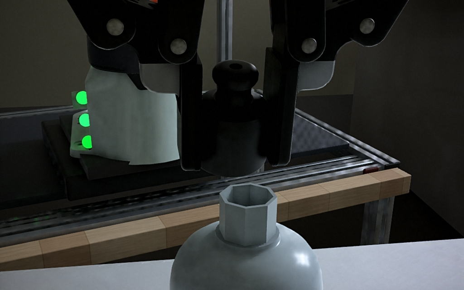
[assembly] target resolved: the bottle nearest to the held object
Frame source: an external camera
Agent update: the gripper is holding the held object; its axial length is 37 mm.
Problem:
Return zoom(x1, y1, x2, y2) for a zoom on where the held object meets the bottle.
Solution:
zoom(130, 0, 370, 240)
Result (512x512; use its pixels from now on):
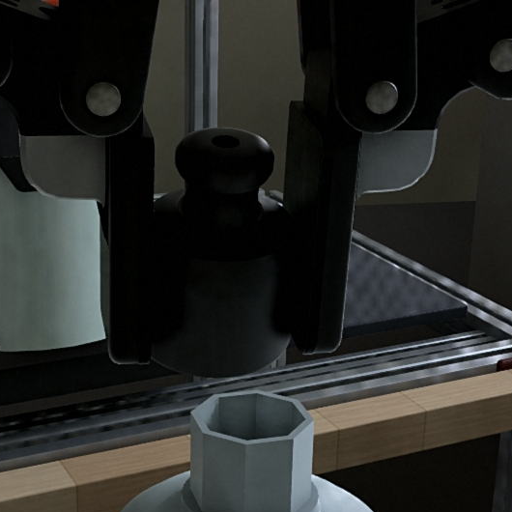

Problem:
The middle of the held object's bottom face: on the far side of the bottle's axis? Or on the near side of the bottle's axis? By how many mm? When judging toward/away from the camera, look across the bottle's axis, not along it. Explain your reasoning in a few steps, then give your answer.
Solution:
Lower end at (211, 332), bottle at (252, 415)
Gap along the axis ≈ 18.0 mm
Pushed straight on, it lands at (209, 425)
Its miss has a component of 10.5 px to the near side
Scale that way ≈ 2.47 px/mm
Offset = 10.5 / 2.47 = 4.3 mm
Answer: 4.3 mm to the near side

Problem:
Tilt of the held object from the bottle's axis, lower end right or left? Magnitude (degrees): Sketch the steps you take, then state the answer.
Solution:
Lower end at (211, 332)
30 mm back along its center line: (222, 179)
If it were straight, that would be at (212, 163)
The difference has a component of 10.8 px right
At about 6.17 px/mm, that's 10.8 / 6.17 = 1.8 mm
Its tail end leans asin(1.8 / 30) = 3° that way, so its lower end points left
Answer: 3 degrees left

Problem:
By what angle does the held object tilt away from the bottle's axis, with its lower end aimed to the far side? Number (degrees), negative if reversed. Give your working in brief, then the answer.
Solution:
If it were straight, the held object would be seen about 68° from end-on
It's seen about 54° from end-on
Its tail end leans 68 - 54 = 14° to the near side, so its lower end points to the far side
Answer: 14

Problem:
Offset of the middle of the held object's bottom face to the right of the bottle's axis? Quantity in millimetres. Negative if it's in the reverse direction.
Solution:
-7.6

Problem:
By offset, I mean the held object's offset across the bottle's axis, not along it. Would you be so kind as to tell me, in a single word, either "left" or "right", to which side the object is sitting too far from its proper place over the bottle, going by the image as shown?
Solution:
left
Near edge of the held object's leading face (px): (207, 381)
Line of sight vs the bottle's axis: 64 degrees
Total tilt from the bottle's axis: 14 degrees
